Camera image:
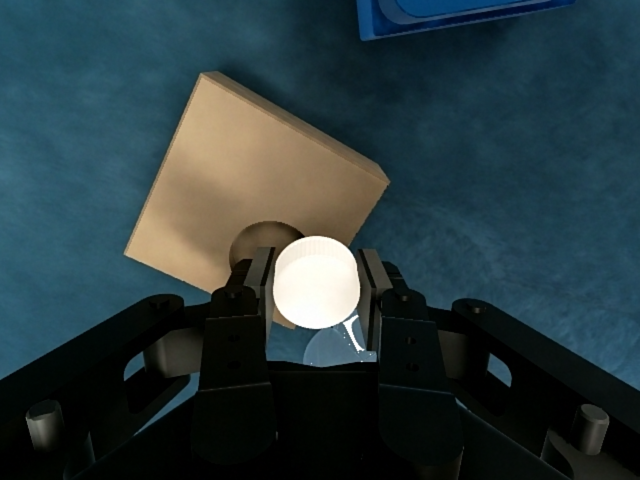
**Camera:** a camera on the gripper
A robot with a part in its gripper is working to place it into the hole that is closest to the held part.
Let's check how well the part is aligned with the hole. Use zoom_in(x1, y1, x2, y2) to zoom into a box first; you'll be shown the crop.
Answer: zoom_in(160, 90, 450, 380)
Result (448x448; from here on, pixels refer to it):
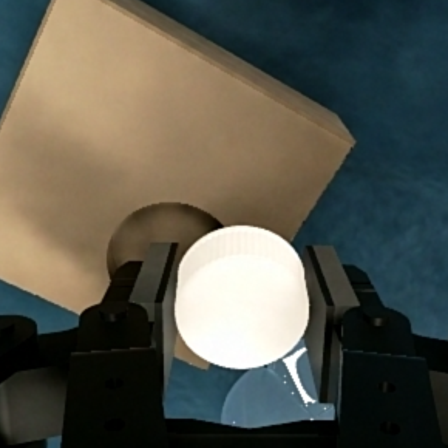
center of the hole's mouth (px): (172, 263)
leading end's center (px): (241, 283)
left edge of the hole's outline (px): (106, 259)
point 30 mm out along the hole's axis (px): (161, 326)
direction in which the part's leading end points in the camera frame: [-0.03, -0.44, 0.90]

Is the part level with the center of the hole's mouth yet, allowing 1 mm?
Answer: no
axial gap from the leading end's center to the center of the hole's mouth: 6.3 mm
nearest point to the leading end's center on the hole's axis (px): (170, 274)
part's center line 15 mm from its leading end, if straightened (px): (242, 314)
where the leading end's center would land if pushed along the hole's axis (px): (240, 271)

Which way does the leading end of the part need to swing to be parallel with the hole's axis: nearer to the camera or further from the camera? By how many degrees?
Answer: further, 2°

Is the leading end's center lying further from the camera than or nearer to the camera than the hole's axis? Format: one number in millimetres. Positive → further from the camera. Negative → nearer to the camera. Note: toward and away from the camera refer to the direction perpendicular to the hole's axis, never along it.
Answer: 1.5
